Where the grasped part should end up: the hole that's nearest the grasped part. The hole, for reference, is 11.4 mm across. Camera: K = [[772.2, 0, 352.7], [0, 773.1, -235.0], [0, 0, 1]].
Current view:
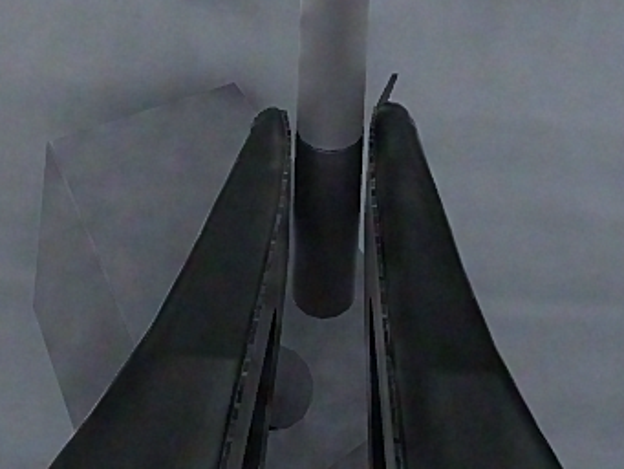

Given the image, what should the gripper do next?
Tilt the grasped part's back end 9 degrees to the right and 4 degrees toward the viewer, pivoting on its leading end. Shift the grasped part 4 mm to the left and 2 mm away from the viewer. Then slide it straight in.
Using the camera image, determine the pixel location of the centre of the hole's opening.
(273, 385)
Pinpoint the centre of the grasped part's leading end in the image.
(323, 290)
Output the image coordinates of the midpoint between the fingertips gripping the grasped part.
(331, 137)
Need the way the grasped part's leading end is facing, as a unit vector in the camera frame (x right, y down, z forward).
[-0.04, 0.98, 0.20]
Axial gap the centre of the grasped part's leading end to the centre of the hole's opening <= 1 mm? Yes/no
no
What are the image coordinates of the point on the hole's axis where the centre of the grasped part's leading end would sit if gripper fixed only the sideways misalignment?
(297, 271)
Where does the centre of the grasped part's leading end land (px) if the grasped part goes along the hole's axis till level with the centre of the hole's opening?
(298, 405)
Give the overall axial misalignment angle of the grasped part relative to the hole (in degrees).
9 degrees
